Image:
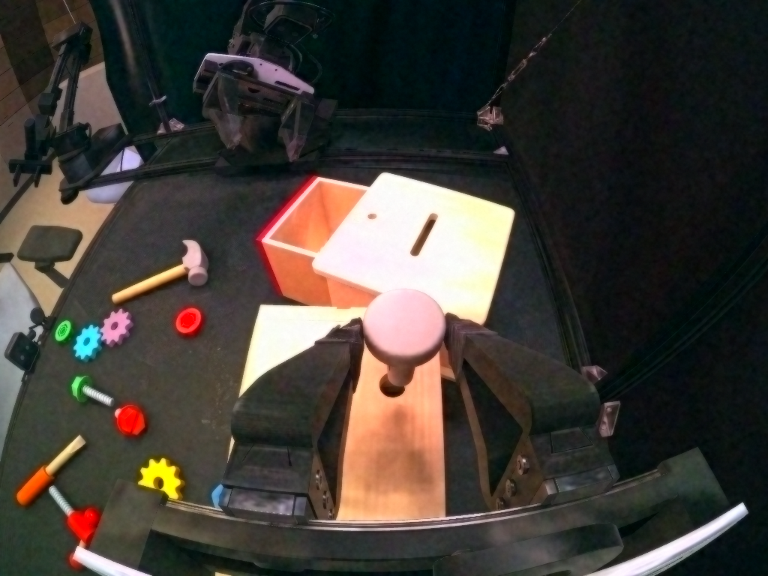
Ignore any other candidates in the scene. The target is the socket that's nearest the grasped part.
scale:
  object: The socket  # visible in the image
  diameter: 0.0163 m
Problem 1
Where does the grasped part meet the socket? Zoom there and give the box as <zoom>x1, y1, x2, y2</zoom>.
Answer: <zoom>340, 280, 480, 420</zoom>
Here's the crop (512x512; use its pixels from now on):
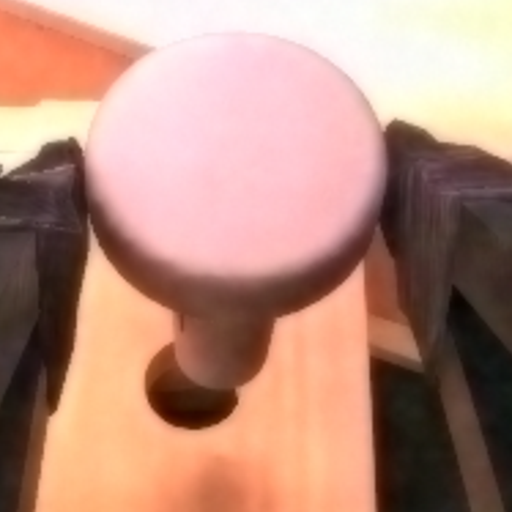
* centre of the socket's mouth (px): [193, 383]
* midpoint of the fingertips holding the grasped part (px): [232, 154]
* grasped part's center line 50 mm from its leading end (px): [235, 172]
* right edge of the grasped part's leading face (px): [268, 351]
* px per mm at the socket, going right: 6.0
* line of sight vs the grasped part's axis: 23 degrees
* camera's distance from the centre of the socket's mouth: 21.4 cm
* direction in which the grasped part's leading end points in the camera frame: [0.01, 0.61, 0.79]
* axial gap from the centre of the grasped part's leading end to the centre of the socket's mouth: 26.2 mm
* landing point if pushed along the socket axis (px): [214, 407]
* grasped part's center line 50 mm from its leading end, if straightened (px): [238, 177]
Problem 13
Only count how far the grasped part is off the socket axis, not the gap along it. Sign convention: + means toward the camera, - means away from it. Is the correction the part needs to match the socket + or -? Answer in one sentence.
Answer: The correction is -.
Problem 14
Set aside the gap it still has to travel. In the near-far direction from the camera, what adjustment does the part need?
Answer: Move it farther from the camera.
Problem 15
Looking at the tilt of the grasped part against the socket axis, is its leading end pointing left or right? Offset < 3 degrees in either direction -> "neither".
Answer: neither
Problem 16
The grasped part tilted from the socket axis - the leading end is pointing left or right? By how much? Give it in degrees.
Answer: 0 degrees
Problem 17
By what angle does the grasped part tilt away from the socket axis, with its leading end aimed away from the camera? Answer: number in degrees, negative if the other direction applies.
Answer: -1
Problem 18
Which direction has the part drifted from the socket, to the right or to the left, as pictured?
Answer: It has drifted to the right.
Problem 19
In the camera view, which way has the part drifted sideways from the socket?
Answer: To the right
